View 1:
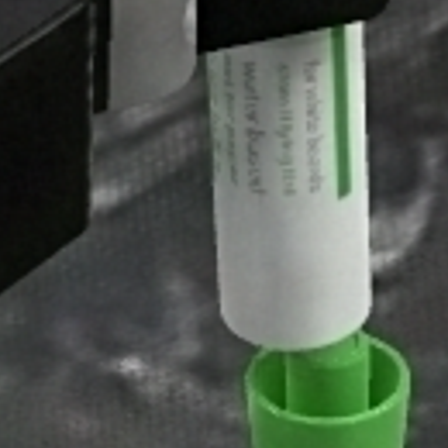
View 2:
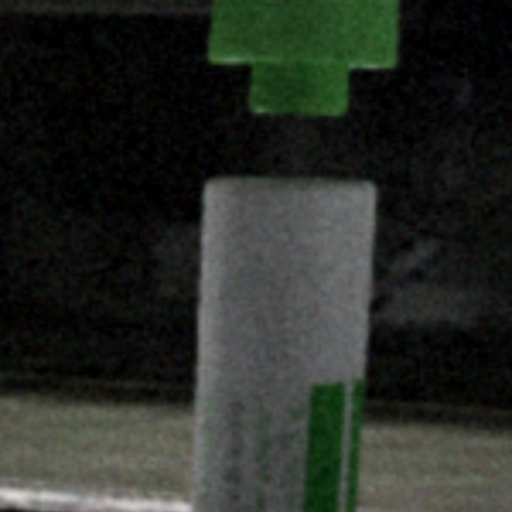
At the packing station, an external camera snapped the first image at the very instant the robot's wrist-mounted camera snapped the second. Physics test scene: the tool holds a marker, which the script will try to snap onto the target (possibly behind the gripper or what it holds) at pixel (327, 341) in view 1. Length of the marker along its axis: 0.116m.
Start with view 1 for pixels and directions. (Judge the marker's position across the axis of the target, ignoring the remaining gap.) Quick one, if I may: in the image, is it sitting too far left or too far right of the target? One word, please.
left
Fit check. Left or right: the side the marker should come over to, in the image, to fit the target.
Right
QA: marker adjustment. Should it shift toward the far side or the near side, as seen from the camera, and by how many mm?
Far side, 2.8 mm
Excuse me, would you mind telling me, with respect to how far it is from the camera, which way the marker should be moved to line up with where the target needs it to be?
Farther from the camera
